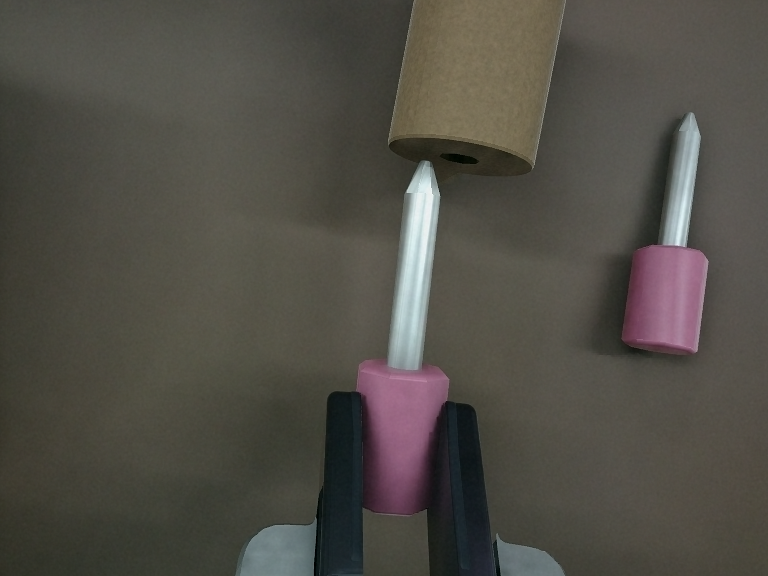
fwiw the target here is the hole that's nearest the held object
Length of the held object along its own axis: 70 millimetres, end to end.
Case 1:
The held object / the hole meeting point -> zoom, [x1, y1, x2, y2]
[310, 110, 530, 330]
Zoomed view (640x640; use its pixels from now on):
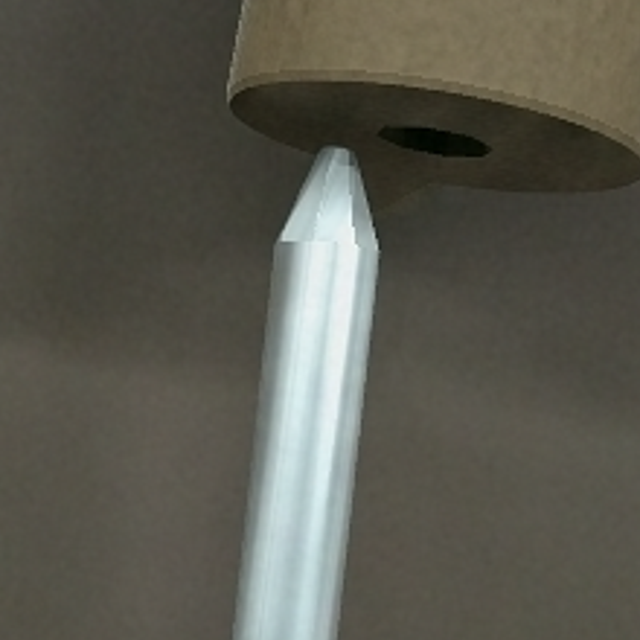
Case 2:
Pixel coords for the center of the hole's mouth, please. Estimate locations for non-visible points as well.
(434, 142)
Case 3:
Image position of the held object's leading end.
(337, 148)
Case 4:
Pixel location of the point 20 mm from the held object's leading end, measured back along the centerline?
(306, 433)
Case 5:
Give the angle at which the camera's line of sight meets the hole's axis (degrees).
78
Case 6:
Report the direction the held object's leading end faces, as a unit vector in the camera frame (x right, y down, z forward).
[0.11, -0.99, -0.04]
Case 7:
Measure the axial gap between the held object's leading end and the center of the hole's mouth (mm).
2
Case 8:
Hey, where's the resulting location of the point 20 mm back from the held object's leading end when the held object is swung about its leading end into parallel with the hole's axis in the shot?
(284, 430)
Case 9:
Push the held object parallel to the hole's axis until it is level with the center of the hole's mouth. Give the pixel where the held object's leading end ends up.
(343, 117)
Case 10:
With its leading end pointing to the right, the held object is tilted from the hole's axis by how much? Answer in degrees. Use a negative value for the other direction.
-4
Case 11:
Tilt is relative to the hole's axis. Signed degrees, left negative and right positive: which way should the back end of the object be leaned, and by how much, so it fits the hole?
-4°
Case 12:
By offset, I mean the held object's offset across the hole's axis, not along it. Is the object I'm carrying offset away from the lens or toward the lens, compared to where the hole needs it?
It's offset toward the lens.
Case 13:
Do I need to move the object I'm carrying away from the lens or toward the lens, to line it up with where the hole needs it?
I need to move it away from the lens.
